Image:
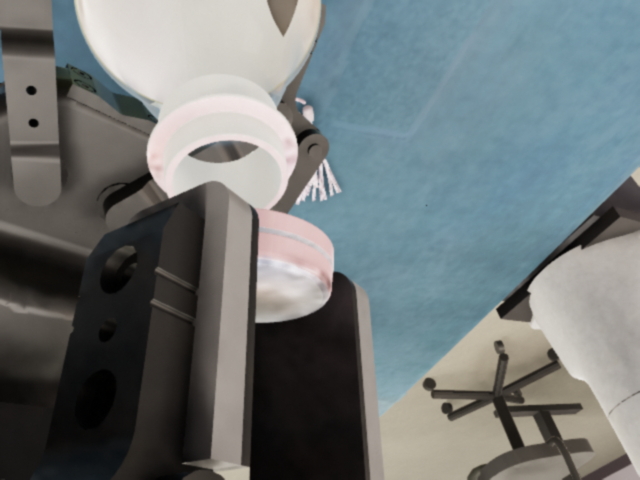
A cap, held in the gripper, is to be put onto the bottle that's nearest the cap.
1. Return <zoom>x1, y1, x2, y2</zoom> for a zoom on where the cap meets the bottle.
<zoom>60, 0, 400, 340</zoom>
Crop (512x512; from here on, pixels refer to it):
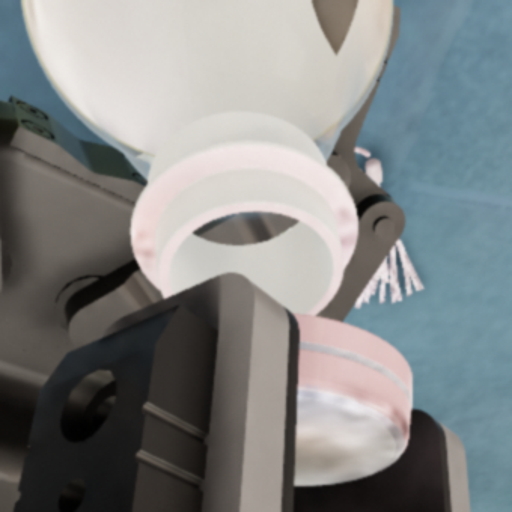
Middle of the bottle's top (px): [253, 276]
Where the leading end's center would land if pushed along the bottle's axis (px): [269, 252]
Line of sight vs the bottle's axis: 44°
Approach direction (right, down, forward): [-0.20, -0.76, 0.62]
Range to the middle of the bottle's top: 11.6 cm

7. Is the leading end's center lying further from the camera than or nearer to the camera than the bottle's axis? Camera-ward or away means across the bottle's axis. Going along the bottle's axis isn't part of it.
Nearer

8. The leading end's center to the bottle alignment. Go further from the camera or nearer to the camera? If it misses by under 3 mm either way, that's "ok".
Further
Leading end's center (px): [290, 377]

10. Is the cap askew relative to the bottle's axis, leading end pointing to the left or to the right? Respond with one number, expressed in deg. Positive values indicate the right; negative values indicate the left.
12
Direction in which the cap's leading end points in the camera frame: [0.02, -0.87, 0.49]

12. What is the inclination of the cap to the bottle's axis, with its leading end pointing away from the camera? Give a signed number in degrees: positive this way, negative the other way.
-11

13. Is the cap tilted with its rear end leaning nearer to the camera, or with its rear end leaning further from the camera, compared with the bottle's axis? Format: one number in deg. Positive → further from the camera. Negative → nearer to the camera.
11
